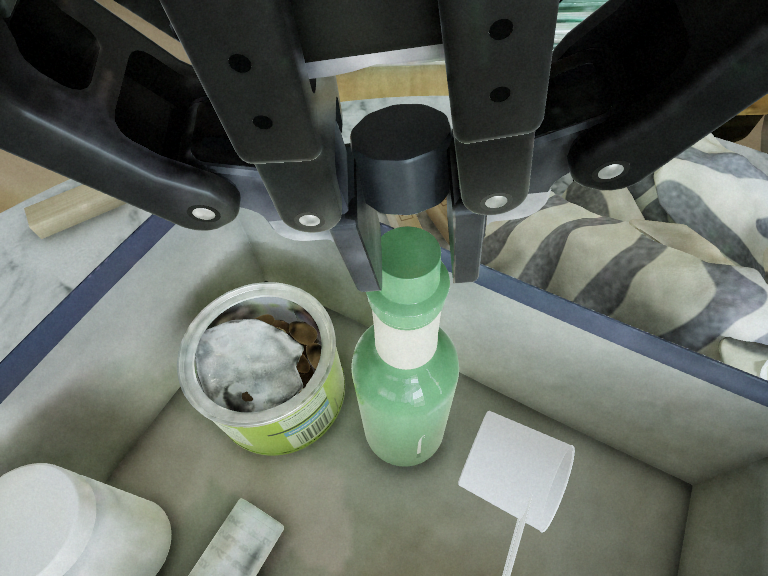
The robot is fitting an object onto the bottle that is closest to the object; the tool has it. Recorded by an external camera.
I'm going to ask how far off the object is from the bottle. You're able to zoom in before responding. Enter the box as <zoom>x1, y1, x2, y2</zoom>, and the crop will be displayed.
<zoom>260, 110, 520, 370</zoom>
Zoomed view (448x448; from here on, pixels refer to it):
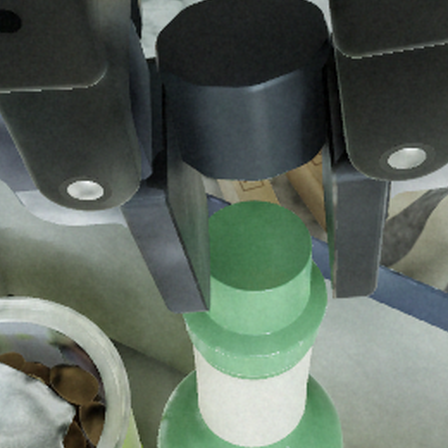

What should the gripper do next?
Tilt the object's top 7 degrees right and 6 degrees closer to the camera, pivoting on its lower end. Shift the object 1 mm right and 3 mm farther from the camera. Then slide it straight on.
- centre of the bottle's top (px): (254, 243)
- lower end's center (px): (252, 129)
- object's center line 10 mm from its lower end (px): (243, 67)
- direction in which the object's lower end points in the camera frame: [0.15, 0.63, 0.76]
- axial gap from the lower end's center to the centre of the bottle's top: 31 mm
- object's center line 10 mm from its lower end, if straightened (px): (252, 72)
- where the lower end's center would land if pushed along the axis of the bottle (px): (251, 260)
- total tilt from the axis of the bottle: 9 degrees
